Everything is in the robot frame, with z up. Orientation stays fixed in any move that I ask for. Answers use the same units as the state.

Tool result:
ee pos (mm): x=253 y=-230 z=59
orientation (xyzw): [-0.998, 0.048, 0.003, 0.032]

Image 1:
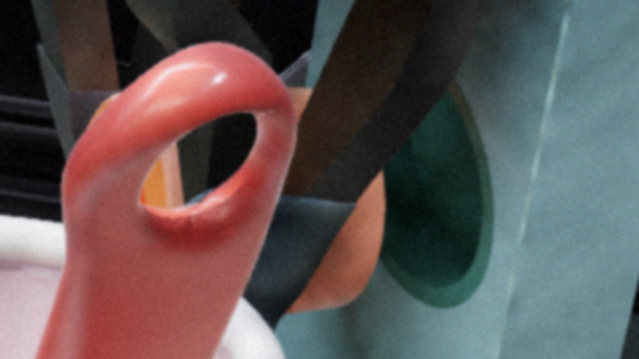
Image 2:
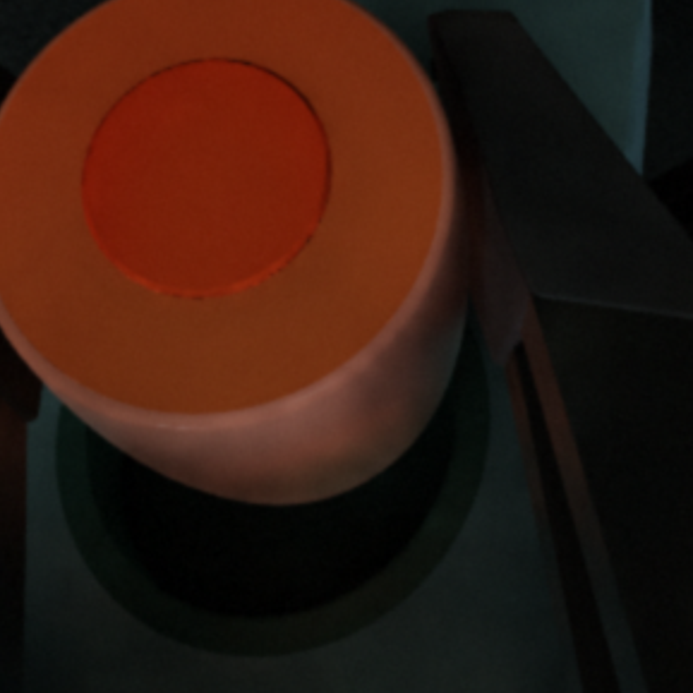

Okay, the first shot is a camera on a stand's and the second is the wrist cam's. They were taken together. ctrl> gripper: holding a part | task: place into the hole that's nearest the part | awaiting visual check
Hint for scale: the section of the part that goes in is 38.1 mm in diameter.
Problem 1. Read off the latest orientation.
[-0.998, 0.048, 0.003, 0.032]
